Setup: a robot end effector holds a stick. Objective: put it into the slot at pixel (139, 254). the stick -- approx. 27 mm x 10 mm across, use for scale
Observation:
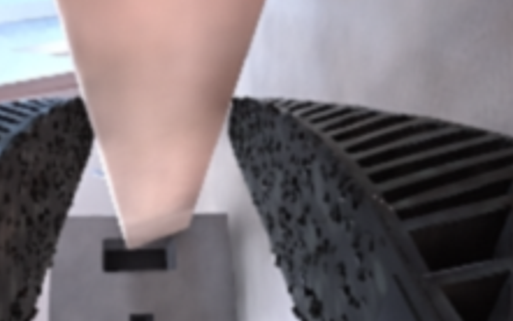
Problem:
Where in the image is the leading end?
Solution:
x=154, y=226
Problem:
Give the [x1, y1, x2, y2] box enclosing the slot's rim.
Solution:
[102, 236, 177, 272]
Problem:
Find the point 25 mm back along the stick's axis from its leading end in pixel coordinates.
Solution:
x=155, y=214
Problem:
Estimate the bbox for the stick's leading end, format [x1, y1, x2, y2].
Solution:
[120, 204, 189, 249]
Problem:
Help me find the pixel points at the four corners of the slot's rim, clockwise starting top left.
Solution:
x=102, y=238, x=175, y=236, x=177, y=269, x=102, y=272
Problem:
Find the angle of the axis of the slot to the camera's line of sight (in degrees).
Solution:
9°
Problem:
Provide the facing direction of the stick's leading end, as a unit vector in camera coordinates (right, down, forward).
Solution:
[-0.01, 0.38, 0.92]
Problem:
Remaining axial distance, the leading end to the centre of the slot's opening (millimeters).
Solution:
Can't tell exactly from nearly end-on: probably 0 to 10 mm. A look from the side would settle it.
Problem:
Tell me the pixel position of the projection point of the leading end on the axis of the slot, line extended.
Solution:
x=140, y=253
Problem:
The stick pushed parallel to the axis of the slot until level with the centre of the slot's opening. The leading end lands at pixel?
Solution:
x=154, y=227
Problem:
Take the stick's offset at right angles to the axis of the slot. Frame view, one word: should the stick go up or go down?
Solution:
down
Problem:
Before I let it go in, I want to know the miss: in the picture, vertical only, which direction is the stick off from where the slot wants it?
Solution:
Up
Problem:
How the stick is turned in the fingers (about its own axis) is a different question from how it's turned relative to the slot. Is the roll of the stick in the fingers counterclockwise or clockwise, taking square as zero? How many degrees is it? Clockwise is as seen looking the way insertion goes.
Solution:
counterclockwise, 20°
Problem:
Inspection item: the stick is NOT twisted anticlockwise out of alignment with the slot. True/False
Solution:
False
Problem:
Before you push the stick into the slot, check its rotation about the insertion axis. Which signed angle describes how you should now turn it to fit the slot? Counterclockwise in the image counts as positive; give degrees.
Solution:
-18°
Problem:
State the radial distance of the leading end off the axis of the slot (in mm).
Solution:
12.4 mm
